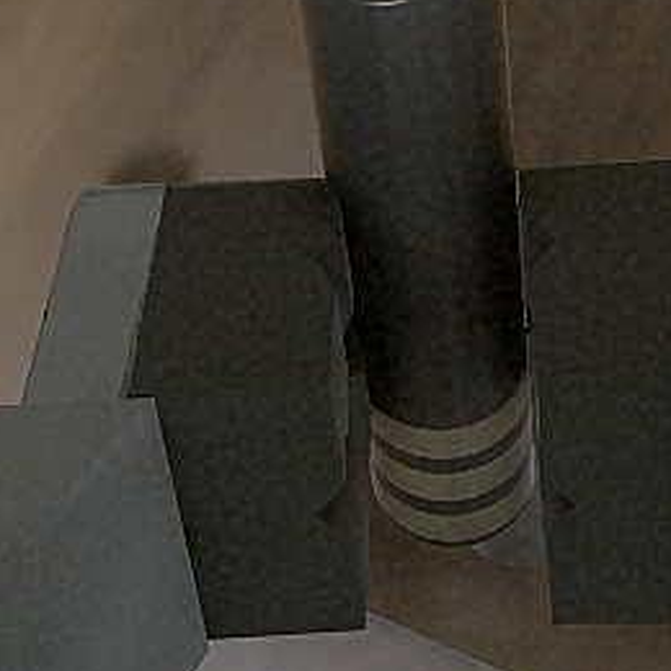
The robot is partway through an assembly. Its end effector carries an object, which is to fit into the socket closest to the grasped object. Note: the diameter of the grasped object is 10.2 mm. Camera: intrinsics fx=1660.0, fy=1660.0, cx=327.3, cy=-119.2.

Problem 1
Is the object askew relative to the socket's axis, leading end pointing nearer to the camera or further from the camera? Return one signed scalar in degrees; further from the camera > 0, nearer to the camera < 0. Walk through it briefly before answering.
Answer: If it were straight, the object would be seen about 48° from end-on
It's seen about 35° from end-on
Its tail end leans 48 - 35 = 13° nearer to the camera, so its leading end points further from the camera
=> 13
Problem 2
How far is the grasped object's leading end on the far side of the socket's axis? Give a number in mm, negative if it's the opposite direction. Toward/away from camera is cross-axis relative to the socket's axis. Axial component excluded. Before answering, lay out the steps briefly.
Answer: Leading end at (454, 487), socket at (534, 503)
Gap along the axis ≈ 3.5 mm
Pushed straight in, it lands at (458, 530)
Its miss has a component of 23.1 px nearer to the camera
Scale that way ≈ 11.37 px/mm
Offset = 23.1 / 11.37 = 2.0 mm
=> -2.0
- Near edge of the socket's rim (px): (540, 568)
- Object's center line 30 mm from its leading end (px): (417, 148)
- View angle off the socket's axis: 47 degrees
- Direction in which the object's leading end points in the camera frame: [0.11, 0.81, 0.57]
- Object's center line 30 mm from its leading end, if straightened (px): (420, 72)
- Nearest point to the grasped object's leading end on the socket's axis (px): (531, 461)
